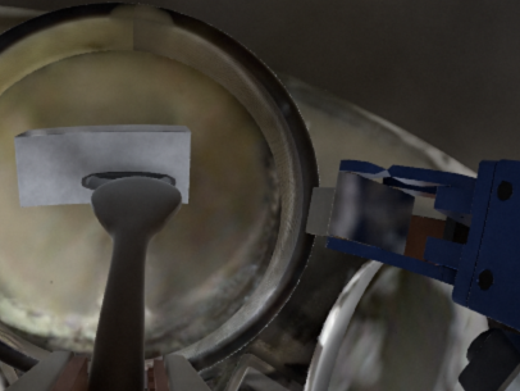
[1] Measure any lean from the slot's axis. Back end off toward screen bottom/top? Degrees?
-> Toward screen bottom, 5°
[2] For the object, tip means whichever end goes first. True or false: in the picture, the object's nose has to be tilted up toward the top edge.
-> False
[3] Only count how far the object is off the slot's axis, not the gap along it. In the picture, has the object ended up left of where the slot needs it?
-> No
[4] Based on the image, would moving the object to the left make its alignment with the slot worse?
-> No
